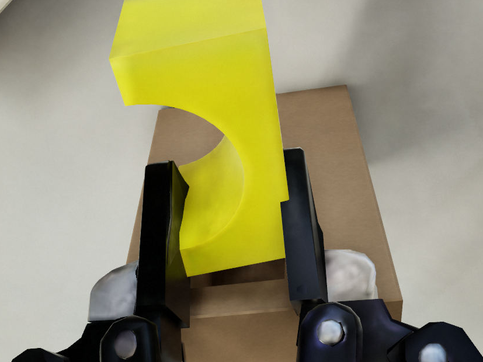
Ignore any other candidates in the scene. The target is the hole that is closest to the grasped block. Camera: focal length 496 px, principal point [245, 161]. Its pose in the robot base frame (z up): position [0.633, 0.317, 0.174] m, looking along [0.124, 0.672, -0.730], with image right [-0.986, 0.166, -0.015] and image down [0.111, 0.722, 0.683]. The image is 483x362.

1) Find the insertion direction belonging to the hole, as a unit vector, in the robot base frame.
[0.00, 1.00, 0.00]
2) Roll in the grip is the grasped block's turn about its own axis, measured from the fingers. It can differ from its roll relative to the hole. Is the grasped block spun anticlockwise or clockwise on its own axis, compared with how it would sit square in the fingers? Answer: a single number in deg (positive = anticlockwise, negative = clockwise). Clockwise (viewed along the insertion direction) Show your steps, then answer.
Across its leading end, its midline runs from [186, 230] to [295, 211]
Square in the fingers, that would run from [186, 226] to [295, 215]
So it's rolled about 6° anticlockwise
So: +6
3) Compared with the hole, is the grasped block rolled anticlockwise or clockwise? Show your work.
Across its leading end, its midline runs from [186, 230] to [295, 211]
Matched to the hole, that would run from [186, 226] to [295, 215]
So it's rolled about 6° anticlockwise
So: Anticlockwise
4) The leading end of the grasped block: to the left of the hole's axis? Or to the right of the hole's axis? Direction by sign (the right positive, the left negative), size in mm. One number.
+1.7
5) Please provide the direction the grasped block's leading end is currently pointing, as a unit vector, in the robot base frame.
[0.01, 1.00, 0.08]
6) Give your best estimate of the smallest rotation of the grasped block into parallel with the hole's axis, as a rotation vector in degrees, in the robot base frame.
[-5, 0, 1]
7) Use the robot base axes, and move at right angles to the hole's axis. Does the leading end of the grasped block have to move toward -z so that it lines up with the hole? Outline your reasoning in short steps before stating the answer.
Move to the right ≈ -1.7 mm, along [-0.97, 0.00, -0.23]
Move further from the camera ≈ 9.1 mm, along [0.23, 0.00, -0.97]
z: -1.7 × -0.23 + 9.1 × -0.97 = -8.4 mm
So: Yes
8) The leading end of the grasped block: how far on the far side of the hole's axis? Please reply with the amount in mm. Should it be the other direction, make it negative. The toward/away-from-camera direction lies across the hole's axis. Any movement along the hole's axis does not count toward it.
-9.1
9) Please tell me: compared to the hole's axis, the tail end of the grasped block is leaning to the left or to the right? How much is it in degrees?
Right, 2 degrees
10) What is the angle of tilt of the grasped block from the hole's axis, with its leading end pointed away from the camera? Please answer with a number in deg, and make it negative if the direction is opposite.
-5
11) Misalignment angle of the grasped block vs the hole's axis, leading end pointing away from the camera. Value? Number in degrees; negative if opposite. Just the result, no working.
-5
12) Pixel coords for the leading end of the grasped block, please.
[240, 221]
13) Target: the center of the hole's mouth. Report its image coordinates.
[239, 237]
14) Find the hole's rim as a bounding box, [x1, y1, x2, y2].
[187, 193, 286, 288]
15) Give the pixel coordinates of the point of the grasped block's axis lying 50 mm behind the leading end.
[204, 58]
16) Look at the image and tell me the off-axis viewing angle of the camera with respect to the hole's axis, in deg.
39 degrees
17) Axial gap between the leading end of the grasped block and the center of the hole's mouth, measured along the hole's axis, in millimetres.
17.9 mm
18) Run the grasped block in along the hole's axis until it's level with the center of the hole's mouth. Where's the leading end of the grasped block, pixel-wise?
[250, 258]
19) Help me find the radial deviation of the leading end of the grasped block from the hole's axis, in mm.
9.3 mm
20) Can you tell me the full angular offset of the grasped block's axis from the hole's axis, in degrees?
5 degrees
